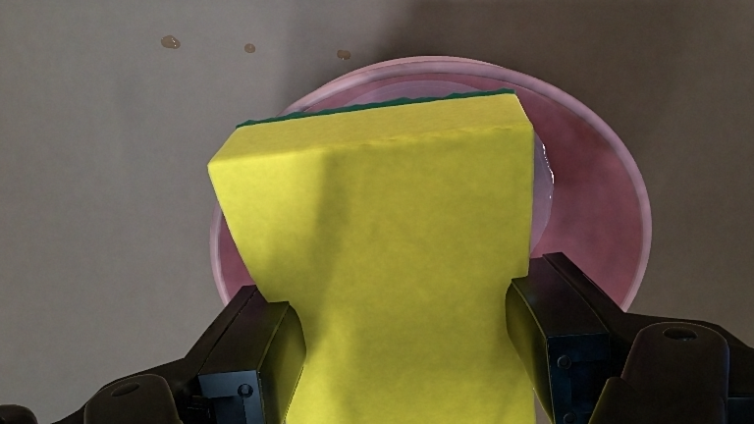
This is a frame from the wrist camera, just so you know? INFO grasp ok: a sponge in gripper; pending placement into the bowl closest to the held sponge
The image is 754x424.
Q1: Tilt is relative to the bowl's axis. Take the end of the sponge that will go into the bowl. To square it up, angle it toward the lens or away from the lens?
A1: Toward the lens
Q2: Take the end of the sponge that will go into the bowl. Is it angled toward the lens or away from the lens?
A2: Away from the lens
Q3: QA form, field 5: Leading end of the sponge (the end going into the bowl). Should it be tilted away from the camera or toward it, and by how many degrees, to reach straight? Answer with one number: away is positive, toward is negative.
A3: -5°
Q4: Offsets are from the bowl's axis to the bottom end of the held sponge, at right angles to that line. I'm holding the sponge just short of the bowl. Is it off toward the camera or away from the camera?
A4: It's off toward the camera.
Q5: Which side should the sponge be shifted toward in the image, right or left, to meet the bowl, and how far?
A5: Right, 9 mm
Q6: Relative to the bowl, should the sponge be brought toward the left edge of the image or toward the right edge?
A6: It should be brought toward the right edge.
